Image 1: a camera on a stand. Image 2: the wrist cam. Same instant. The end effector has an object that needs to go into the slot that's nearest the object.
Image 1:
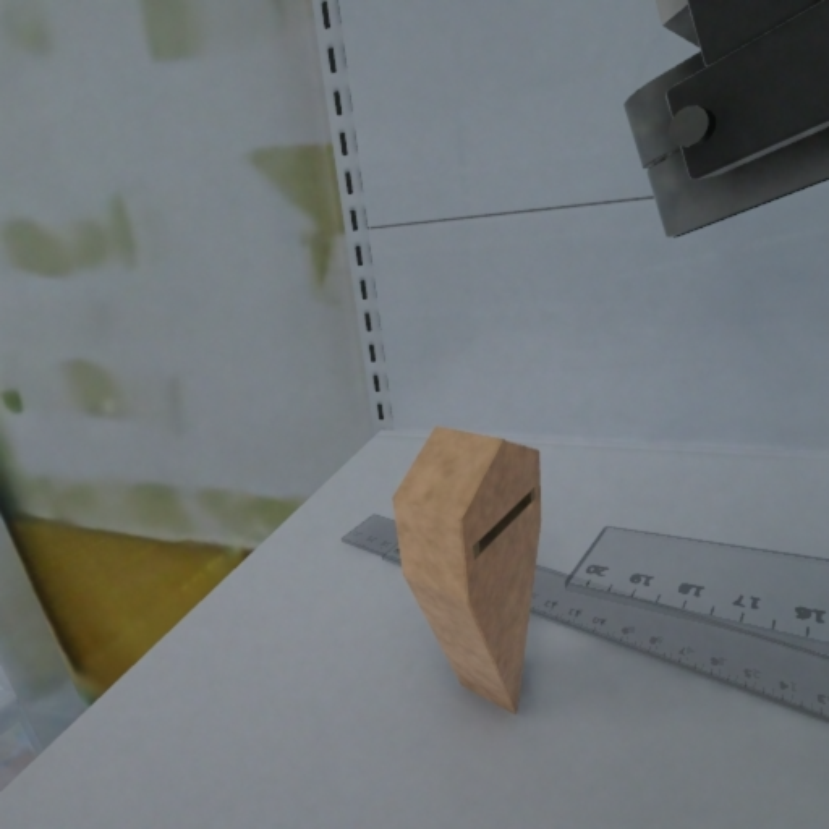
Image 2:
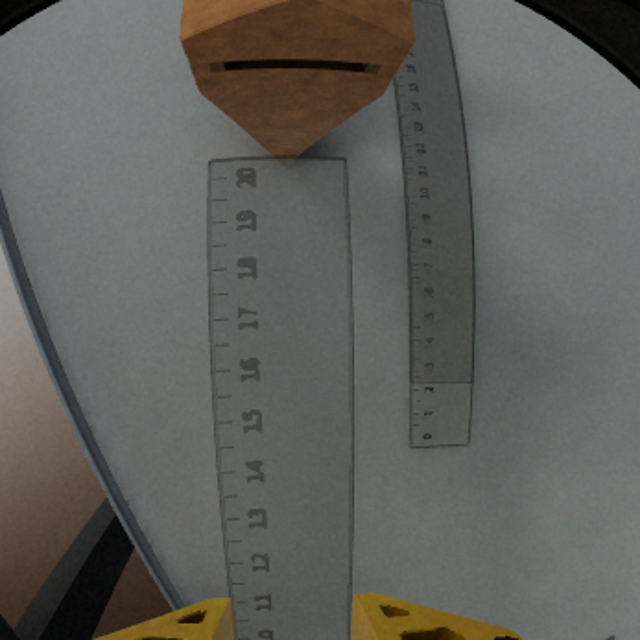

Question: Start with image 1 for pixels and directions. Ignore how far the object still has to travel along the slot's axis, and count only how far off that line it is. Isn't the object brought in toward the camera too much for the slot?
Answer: Yes

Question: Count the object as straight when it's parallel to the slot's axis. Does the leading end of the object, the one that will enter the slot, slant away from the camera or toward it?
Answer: away

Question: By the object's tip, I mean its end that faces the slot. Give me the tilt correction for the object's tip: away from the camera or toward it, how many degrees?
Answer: Toward the camera, 4.6°

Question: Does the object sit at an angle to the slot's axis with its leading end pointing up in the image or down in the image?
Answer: Down

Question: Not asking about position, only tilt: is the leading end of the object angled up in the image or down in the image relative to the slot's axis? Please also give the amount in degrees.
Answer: Down, 6.3°
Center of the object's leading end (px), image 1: (586, 555)
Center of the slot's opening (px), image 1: (506, 520)
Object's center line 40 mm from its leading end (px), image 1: (780, 592)
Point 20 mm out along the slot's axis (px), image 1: (575, 540)
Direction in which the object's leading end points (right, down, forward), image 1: [-0.76, -0.01, 0.65]
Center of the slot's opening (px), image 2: (295, 64)
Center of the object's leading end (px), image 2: (277, 157)
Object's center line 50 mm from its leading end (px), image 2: (283, 393)
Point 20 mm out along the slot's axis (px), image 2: (296, 138)
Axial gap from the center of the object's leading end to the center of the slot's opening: 24.4 mm
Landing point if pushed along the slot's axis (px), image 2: (276, 65)
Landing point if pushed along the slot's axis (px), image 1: (500, 528)

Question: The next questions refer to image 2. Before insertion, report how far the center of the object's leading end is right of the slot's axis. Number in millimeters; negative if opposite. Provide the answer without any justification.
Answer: -3.9

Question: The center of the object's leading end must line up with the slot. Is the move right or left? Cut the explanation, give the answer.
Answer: Right
